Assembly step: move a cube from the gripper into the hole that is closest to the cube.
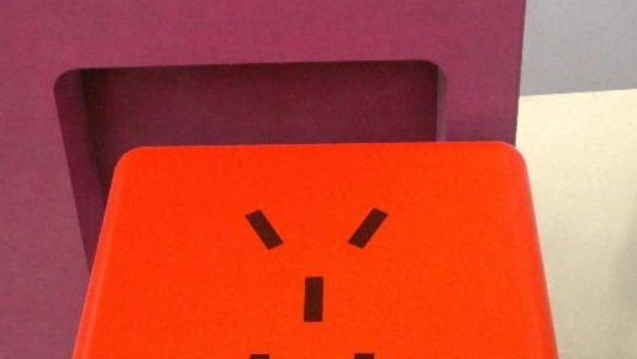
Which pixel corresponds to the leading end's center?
(326, 265)
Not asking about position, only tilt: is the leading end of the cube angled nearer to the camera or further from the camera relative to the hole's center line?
Nearer
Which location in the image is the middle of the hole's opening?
(260, 216)
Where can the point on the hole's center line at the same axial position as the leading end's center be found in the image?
(258, 250)
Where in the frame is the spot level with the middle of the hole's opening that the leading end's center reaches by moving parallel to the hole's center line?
(326, 231)
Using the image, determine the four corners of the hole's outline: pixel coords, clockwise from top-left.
(48, 68), (449, 58), (439, 341), (103, 349)
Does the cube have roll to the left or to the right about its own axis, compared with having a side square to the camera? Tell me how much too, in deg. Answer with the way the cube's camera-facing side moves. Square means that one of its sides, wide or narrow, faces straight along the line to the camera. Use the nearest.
3 deg left
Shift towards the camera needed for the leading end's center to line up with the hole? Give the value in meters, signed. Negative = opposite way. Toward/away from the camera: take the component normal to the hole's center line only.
0.003
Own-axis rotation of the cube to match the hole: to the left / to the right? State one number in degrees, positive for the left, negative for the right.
0
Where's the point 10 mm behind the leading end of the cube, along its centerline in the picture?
(325, 313)
